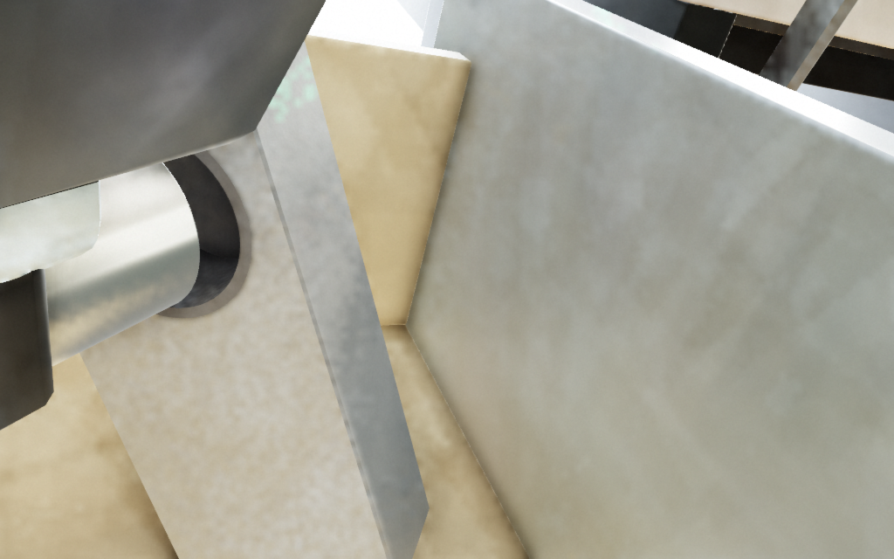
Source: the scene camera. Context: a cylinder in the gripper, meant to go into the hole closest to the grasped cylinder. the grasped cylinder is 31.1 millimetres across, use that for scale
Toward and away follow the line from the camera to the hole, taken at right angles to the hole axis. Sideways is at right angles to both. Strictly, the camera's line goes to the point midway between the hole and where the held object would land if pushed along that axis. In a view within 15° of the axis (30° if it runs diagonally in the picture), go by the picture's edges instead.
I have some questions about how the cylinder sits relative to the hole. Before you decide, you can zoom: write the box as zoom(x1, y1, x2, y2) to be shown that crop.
zoom(0, 70, 340, 410)
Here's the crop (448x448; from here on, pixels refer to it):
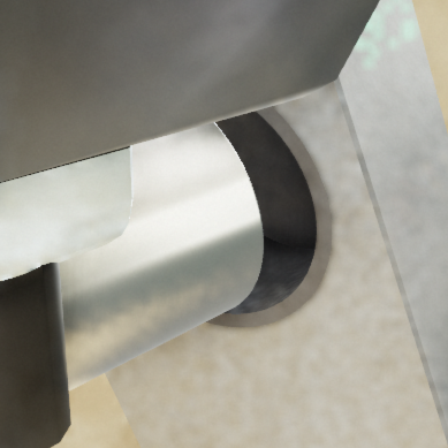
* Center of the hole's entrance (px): (199, 201)
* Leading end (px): (173, 201)
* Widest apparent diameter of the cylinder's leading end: 251 px
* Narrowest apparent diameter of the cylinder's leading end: 147 px
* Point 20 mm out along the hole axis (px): (92, 265)
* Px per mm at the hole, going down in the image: 7.8
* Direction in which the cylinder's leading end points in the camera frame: [0.45, -0.37, 0.81]
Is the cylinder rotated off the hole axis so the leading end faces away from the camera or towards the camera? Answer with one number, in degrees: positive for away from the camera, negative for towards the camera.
-11
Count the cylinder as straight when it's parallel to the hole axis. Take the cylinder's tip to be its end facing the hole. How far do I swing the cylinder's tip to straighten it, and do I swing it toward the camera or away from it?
11°, away from the camera
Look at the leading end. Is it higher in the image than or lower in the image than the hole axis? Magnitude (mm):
Higher, 1.7 mm
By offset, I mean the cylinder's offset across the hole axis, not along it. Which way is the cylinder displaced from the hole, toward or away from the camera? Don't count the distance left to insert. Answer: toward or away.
toward
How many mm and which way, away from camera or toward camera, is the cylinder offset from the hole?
1.2 mm toward the camera.
